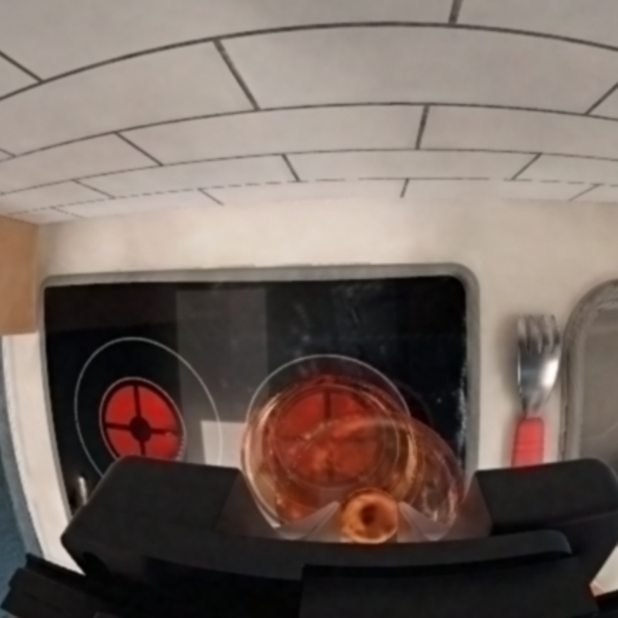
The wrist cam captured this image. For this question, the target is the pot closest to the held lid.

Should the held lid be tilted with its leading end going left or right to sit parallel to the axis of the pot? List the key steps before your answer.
Leading end at [370, 501]
20 mm back along its center line: [369, 514]
If it were straight, that would be at [370, 523]
The difference has a component of 2.1 px left
At about 2.57 px/mm, that's 2.1 / 2.57 = 0.8 mm
Its rear end leans asin(0.8 / 20) = 2° that way, so its leading end points right
Answer: Left
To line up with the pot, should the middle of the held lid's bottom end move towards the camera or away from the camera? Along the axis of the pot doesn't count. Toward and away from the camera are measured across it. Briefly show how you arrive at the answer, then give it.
Leading end at [370, 501], pot at [330, 464]
Gap along the axis ≈ 19.3 mm
Pushed straight on, it lands at [370, 483]
Its miss has a component of 14.0 px away from the camera
Scale that way ≈ 1.86 px/mm
Offset = 14.0 / 1.86 = 7.5 mm
Answer: Towards
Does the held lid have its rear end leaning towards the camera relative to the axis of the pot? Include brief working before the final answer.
Leading end at [370, 501]
20 mm back along its center line: [369, 514]
If it were straight, that would be at [370, 523]
The difference has a component of 8.3 px towards the camera
At about 2.12 px/mm, that's 8.3 / 2.12 = 3.9 mm
Its rear end leans asin(3.9 / 20) = 11° that way, so its leading end points away from the camera
Answer: Yes
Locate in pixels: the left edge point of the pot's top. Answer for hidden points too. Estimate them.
[244, 450]
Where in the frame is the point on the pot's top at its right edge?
[420, 473]
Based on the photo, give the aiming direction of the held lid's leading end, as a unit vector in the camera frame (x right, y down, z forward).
[0.02, 0.24, 0.97]
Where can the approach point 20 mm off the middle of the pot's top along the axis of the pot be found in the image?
[326, 481]
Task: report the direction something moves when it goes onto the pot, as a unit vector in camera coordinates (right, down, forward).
[0.00, 0.04, 1.00]
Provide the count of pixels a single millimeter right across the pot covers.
2.1
